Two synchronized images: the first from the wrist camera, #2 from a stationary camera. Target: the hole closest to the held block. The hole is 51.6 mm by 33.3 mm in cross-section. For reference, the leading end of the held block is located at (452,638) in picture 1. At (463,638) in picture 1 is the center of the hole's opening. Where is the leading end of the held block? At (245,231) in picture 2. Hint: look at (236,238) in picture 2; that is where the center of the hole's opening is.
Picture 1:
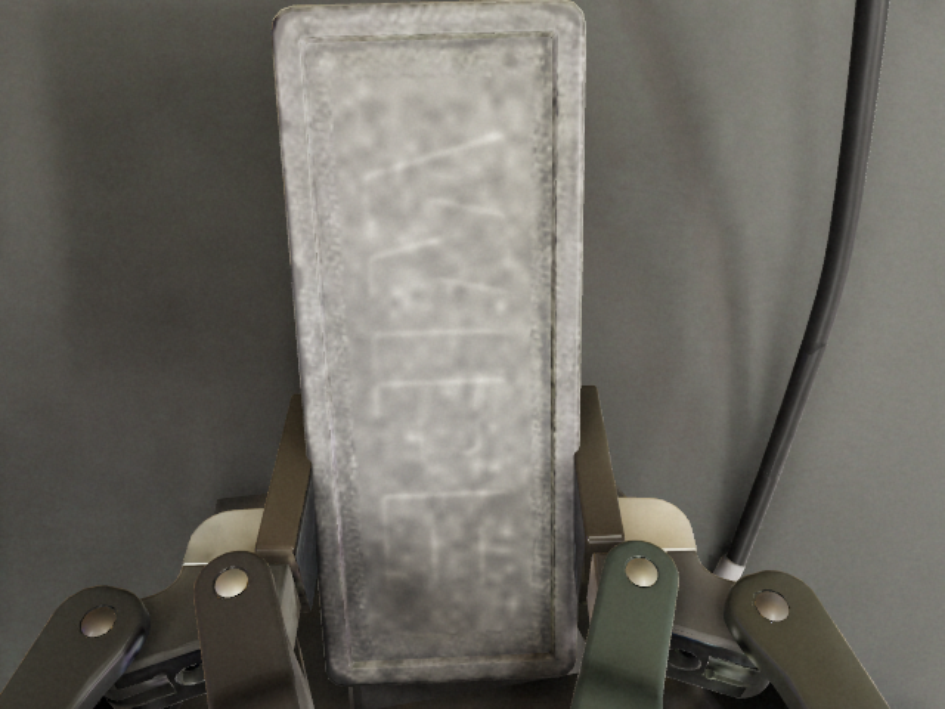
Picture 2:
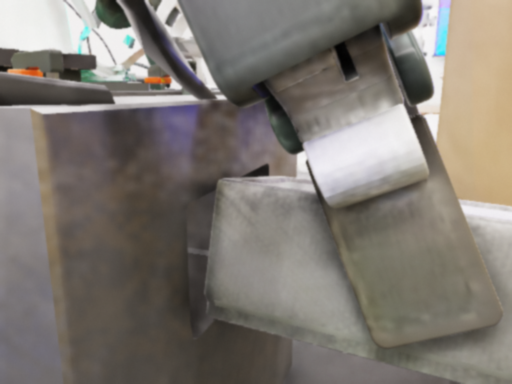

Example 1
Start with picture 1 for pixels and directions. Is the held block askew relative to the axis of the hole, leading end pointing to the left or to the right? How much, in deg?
Right, 1°
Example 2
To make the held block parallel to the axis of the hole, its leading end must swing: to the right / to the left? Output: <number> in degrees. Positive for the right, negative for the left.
-1
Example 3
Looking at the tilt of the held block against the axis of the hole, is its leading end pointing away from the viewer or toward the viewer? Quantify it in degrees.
Toward, 3°
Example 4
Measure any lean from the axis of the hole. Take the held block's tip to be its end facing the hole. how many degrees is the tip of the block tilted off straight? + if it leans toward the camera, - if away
+3°
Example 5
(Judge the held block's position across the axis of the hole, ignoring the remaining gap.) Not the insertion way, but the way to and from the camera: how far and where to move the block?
1.6 mm farther from the camera
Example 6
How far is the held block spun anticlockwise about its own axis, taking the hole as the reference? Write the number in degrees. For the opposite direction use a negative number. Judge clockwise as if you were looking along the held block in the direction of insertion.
-11
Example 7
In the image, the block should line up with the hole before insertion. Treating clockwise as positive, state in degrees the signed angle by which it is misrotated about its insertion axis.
+11°
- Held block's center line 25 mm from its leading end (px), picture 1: (448,534)
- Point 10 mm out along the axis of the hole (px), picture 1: (462,599)
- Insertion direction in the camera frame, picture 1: [0.01, 0.95, 0.32]
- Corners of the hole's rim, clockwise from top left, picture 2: (185,201), (268,162), (268,261), (191,345)
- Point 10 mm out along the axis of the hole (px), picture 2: (271,243)
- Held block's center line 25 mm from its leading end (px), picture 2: (336,249)
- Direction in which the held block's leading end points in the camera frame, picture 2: [-0.93, -0.14, 0.33]
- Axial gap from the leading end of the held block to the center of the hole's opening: 1.4 mm
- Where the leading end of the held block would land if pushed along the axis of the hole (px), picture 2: (240,231)
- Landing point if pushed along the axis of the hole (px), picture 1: (452,643)
